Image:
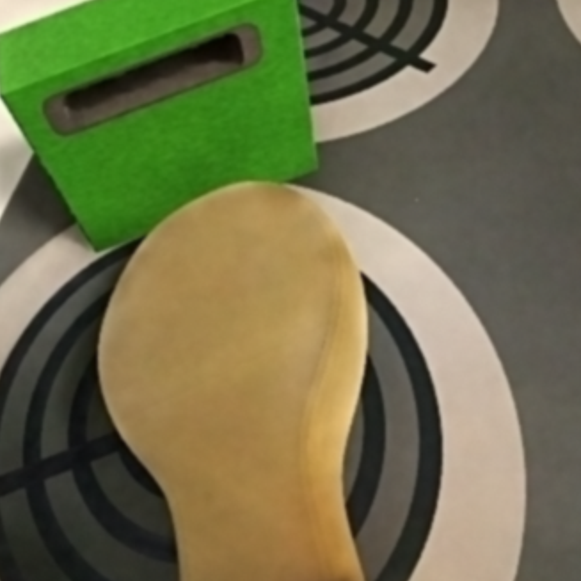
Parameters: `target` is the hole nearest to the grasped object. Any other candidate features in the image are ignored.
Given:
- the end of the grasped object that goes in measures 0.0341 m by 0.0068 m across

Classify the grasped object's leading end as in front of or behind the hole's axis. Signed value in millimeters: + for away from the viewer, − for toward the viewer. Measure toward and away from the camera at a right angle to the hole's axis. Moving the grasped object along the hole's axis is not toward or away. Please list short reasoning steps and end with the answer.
Leading end at [207, 202], hole at [154, 81]
Gap along the axis ≈ 18.4 mm
Pushed straight in, it lands at [182, 140]
Its miss has a component of 65.1 px away from the viewer
Scale that way ≈ 3.64 px/mm
Offset = 65.1 / 3.64 = 17.9 mm
=> 17.9
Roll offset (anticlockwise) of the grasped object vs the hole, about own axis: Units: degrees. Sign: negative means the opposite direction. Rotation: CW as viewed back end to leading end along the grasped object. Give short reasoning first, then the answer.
Across its leading end, its midline runs from [171, 219] to [244, 184]
Matched to the hole, that would run from [167, 213] to [247, 191]
So it's rolled about 13° anticlockwise
=> 13
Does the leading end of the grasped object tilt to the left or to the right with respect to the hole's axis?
Right
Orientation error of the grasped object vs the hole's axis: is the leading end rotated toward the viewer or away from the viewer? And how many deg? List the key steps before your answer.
If it were straight, the grasped object would be seen about 51° from end-on
It's seen about 38° from end-on
Its back end leans 51 - 38 = 13° toward the viewer, so its leading end points away from the viewer
=> Away, 13°
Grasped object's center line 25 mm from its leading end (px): [223, 294]
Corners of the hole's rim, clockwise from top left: [57, 97], [238, 29], [246, 65], [74, 130]
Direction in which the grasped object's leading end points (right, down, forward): [-0.07, -0.56, 0.82]
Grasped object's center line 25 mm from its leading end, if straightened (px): [250, 309]
